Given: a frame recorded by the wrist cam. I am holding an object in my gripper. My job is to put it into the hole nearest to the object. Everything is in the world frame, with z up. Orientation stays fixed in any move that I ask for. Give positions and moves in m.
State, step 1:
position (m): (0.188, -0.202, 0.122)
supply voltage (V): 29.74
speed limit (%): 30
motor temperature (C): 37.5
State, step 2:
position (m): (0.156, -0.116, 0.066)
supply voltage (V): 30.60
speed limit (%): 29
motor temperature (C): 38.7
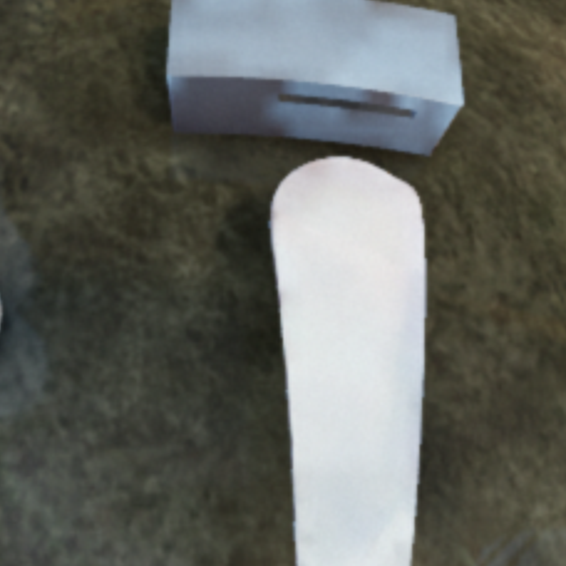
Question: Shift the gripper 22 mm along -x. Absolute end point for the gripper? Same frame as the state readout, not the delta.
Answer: (0.134, -0.116, 0.066)
